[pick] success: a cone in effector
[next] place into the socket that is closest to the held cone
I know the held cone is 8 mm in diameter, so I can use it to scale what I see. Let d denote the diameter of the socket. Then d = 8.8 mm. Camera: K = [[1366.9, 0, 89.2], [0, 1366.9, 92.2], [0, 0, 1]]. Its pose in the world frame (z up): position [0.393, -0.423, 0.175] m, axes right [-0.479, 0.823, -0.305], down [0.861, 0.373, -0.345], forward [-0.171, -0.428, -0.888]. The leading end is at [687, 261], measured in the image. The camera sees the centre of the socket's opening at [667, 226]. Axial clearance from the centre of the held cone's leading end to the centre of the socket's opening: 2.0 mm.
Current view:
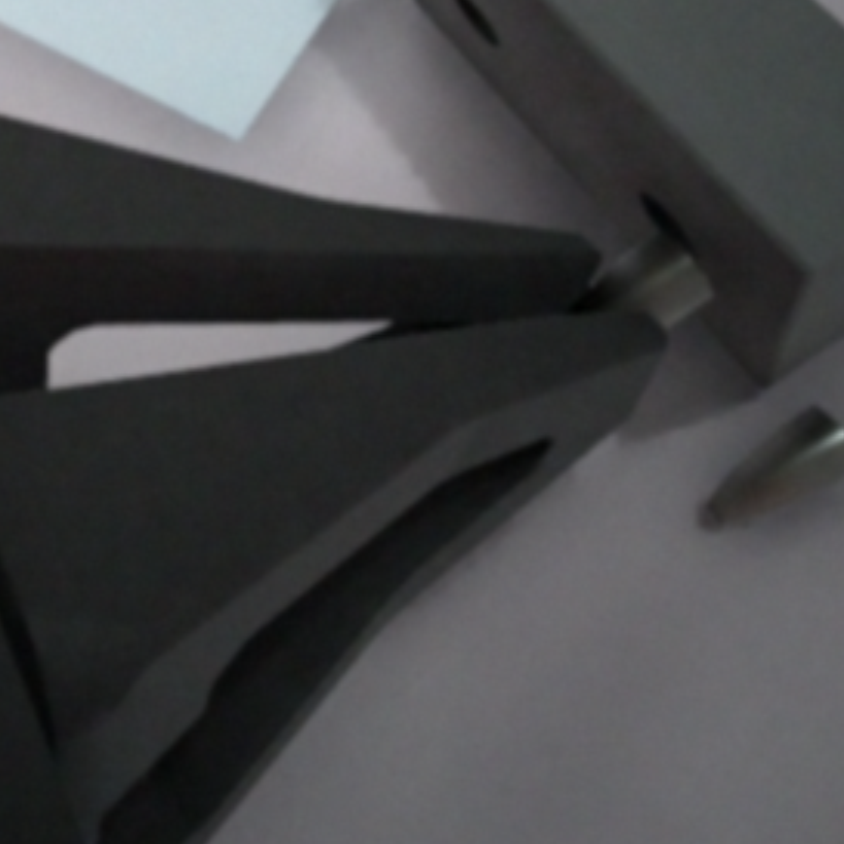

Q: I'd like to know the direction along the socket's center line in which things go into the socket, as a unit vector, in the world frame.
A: [-0.88, 0.47, 0.00]
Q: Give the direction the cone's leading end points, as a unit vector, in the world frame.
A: [-0.88, 0.48, 0.05]
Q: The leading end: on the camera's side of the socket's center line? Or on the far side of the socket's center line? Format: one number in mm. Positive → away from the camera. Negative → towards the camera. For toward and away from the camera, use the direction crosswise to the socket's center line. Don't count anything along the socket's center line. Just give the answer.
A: -5.6
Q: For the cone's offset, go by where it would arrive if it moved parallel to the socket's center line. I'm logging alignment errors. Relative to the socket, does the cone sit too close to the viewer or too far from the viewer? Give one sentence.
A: It sits too close to the viewer.
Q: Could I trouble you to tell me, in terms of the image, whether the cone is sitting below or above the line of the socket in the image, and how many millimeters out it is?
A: Below, 3.9 mm
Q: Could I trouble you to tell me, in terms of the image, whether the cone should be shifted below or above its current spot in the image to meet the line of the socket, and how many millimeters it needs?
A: Above, 3.9 mm
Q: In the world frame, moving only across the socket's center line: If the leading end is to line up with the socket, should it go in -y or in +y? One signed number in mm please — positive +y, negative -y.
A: -4.1
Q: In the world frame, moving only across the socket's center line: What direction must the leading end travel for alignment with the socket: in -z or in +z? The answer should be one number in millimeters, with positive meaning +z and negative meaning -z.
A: -5.0
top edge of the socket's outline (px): [639, 192]
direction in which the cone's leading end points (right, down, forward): [0.80, -0.59, -0.10]
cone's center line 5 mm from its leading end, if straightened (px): [646, 290]
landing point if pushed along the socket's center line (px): [704, 249]
